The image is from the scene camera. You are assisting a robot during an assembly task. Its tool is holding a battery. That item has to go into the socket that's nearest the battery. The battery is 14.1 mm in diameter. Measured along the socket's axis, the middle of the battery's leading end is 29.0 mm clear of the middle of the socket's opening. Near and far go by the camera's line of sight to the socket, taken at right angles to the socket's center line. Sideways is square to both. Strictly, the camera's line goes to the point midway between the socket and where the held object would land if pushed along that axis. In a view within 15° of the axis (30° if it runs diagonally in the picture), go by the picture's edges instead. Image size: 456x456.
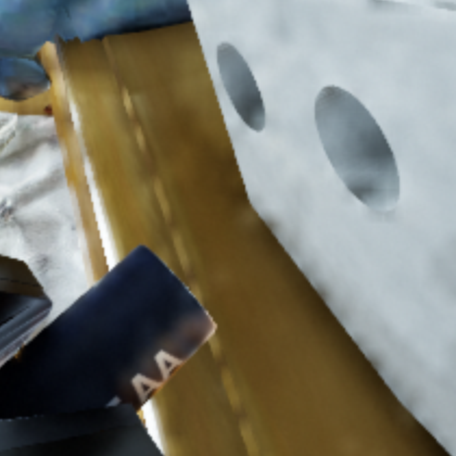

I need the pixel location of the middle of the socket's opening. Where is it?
(353, 149)
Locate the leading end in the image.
(180, 283)
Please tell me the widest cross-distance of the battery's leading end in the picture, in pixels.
115
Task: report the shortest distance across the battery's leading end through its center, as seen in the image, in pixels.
9
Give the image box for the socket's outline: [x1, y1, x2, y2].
[314, 85, 400, 211]
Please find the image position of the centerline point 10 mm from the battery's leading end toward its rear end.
(112, 349)
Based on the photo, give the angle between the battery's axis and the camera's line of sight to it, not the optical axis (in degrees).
86
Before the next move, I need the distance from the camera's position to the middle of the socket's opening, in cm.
8.2 cm
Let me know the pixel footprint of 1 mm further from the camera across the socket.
3.0
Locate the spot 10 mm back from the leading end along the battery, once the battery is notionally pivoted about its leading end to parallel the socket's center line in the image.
(100, 330)
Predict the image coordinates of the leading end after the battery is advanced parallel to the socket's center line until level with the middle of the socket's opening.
(363, 178)
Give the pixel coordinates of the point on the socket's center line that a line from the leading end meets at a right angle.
(166, 250)
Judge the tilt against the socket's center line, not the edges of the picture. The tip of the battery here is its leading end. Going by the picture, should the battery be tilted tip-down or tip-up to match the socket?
tip-down
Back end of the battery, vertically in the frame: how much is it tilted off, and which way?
15°, down
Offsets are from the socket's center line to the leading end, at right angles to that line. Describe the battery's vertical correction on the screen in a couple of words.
Move it up
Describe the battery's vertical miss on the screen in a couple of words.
Too far down
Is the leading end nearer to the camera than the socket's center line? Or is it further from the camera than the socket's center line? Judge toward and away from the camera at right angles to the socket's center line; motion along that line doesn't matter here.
further
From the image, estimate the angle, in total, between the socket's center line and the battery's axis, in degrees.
15
